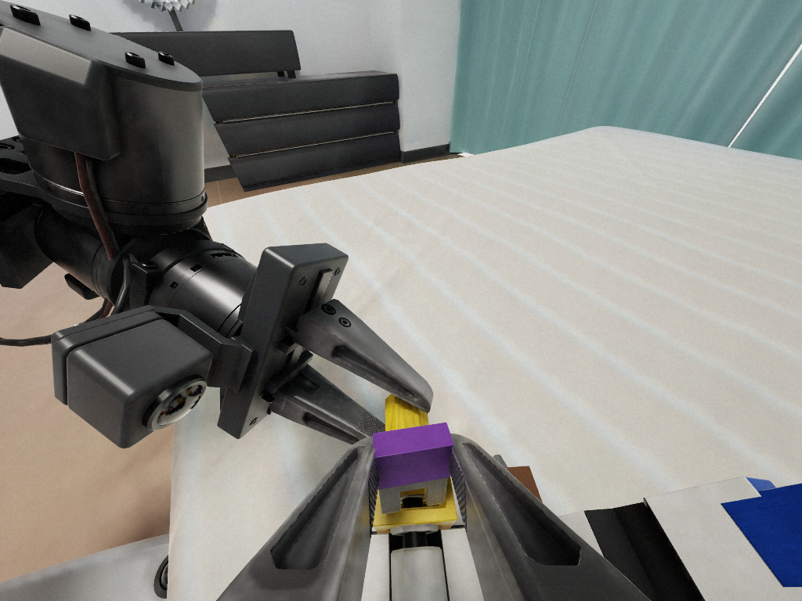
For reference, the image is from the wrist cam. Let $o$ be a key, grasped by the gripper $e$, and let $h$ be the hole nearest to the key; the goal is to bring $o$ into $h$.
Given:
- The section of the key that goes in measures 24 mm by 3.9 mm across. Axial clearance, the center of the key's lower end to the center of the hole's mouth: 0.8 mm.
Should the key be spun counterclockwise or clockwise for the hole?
Clockwise

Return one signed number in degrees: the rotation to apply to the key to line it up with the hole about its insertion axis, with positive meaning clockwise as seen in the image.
6

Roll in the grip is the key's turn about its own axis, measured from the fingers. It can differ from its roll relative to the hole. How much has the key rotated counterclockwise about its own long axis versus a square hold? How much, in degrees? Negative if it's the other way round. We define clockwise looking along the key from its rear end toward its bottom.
8

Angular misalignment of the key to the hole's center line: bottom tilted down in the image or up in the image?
Down

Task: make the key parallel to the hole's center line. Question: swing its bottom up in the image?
Yes

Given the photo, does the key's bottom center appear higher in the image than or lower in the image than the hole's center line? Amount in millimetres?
Lower, 2.2 mm

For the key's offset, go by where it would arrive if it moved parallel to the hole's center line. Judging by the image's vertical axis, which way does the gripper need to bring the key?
Up
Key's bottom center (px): (412, 506)
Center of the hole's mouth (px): (413, 499)
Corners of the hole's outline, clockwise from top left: (382, 491), (443, 487), (446, 507), (382, 511)
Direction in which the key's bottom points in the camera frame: [0.02, 0.87, 0.49]
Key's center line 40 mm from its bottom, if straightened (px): (414, 479)
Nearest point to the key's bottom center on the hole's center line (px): (413, 499)
